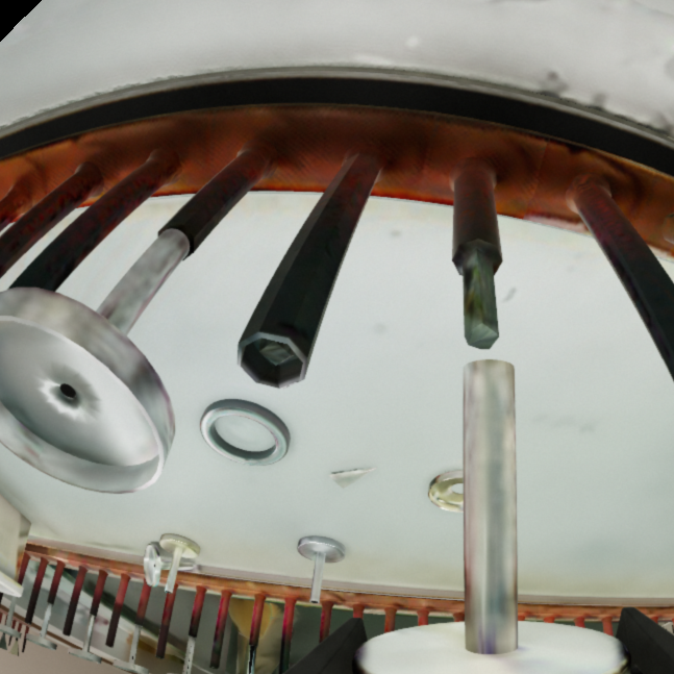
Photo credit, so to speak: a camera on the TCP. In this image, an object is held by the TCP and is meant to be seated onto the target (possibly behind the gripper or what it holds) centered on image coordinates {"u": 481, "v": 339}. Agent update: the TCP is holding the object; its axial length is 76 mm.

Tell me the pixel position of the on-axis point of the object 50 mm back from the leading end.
(490,578)

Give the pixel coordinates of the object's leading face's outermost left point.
(463,368)

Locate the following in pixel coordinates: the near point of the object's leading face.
(488,359)

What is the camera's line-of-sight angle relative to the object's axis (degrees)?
71°

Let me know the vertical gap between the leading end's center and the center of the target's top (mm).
10 mm

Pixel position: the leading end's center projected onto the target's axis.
(481,365)

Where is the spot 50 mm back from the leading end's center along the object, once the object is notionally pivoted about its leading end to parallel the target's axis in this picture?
(493,562)

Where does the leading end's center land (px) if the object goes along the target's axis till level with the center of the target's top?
(488,341)

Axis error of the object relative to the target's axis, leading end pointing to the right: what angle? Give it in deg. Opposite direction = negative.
1

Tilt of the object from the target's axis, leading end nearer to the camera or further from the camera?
Nearer

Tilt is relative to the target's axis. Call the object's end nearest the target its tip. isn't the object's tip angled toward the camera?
yes
